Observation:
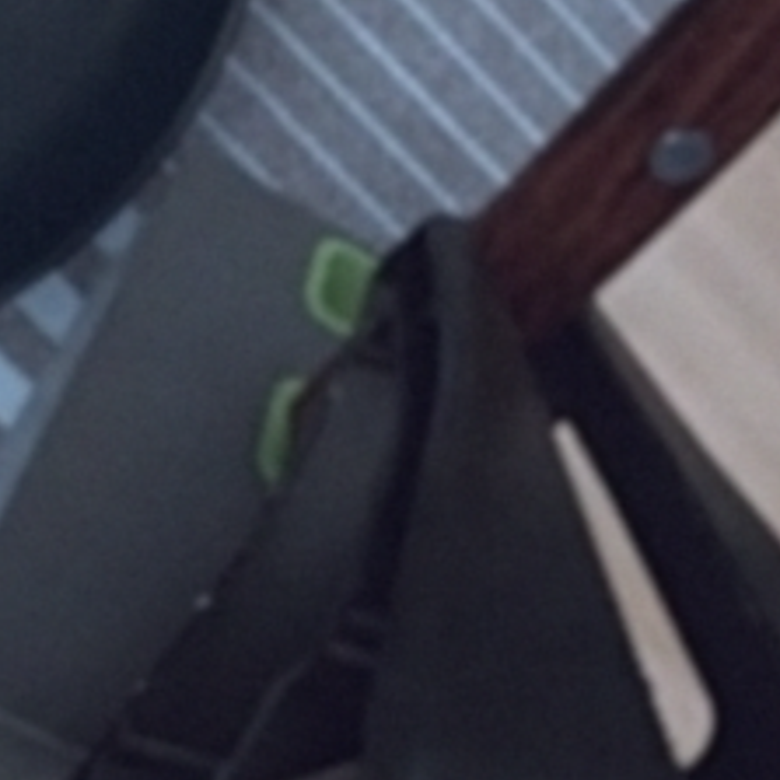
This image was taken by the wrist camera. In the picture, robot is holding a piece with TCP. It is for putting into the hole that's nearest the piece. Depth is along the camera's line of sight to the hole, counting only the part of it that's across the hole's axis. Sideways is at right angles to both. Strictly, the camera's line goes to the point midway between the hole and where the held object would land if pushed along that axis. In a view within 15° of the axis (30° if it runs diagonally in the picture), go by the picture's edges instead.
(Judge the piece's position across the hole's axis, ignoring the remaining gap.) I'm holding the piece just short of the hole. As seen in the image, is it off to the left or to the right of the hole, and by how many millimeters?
To the left, 3 mm

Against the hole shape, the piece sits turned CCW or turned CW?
CCW

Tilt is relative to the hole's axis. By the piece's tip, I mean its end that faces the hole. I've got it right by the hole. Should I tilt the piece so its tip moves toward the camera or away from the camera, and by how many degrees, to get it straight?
Tip toward the camera, 4°

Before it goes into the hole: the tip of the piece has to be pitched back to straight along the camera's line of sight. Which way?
Toward the lens

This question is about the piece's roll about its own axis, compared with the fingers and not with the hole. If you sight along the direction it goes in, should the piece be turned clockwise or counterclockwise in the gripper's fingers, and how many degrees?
Clockwise, 5 degrees

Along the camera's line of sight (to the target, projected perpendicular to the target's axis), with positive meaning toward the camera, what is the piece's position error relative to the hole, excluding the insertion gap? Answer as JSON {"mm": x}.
{"mm": 7}
